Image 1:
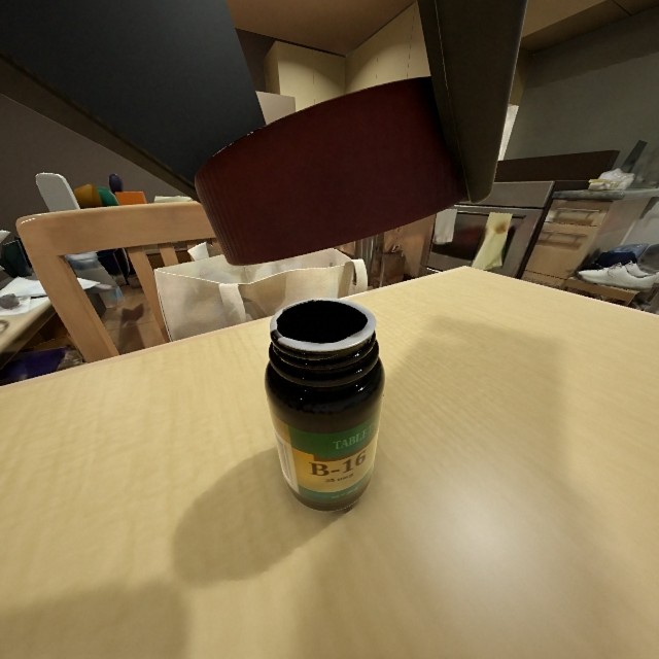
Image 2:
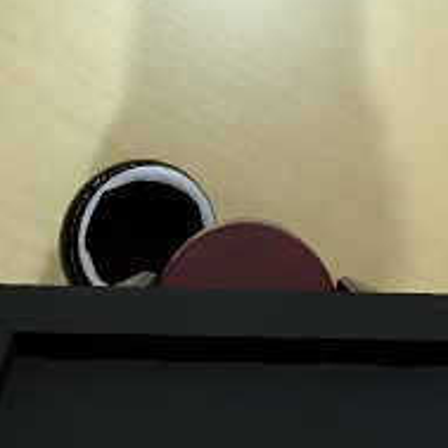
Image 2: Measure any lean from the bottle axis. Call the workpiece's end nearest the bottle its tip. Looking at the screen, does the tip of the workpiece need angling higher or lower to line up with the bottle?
Lower
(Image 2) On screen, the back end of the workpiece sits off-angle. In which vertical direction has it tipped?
Down
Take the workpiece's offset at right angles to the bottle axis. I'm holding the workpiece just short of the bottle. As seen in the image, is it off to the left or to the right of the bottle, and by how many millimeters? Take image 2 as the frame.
To the right, 18.9 mm
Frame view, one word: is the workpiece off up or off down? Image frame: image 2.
down
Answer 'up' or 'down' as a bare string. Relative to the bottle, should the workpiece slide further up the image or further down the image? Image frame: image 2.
up
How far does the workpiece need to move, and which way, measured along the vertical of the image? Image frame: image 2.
17.5 mm toward the top
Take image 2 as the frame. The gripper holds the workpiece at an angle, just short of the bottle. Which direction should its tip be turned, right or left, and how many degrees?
Left, 13 degrees
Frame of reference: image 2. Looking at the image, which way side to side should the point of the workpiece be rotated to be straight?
Left
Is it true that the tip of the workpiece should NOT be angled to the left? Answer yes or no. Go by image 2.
no
